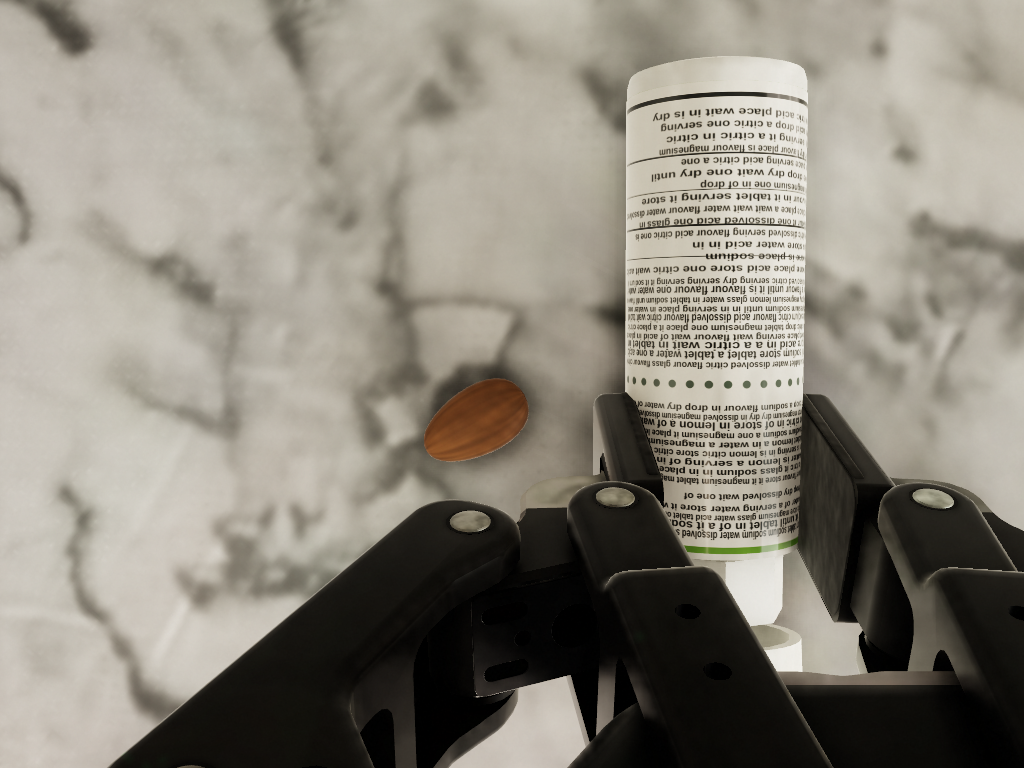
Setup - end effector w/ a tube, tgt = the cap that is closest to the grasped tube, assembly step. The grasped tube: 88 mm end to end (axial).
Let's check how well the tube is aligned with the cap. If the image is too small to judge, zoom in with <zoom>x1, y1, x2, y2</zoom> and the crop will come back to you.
<zoom>350, 50, 980, 680</zoom>
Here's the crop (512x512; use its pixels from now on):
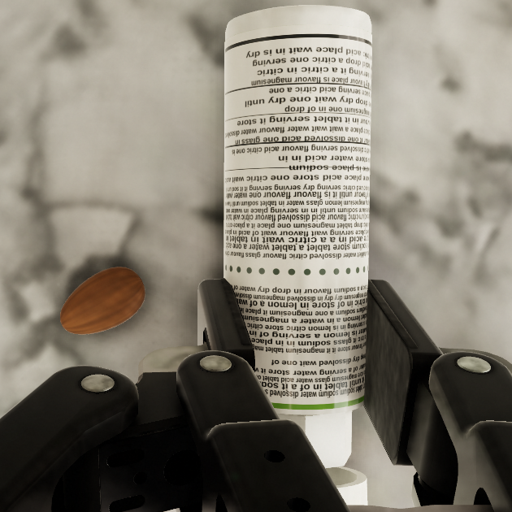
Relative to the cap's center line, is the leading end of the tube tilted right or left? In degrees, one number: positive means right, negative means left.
-1.0
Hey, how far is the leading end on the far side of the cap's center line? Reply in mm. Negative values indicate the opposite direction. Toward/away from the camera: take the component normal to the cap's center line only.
0
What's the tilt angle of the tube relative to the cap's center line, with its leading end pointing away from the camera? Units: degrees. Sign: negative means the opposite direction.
6.8
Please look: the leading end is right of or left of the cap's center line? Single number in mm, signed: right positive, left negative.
0
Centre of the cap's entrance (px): (295, 473)
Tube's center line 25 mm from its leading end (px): (294, 333)
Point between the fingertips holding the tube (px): (289, 318)
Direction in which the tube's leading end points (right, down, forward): [0.00, 1.00, 0.07]
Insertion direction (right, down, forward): [0.00, 1.00, -0.04]
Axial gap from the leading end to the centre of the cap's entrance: 4 mm
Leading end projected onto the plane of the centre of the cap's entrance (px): (293, 474)
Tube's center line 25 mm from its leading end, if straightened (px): (292, 332)
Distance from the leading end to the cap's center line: 0 mm
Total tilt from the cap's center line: 6.8 degrees
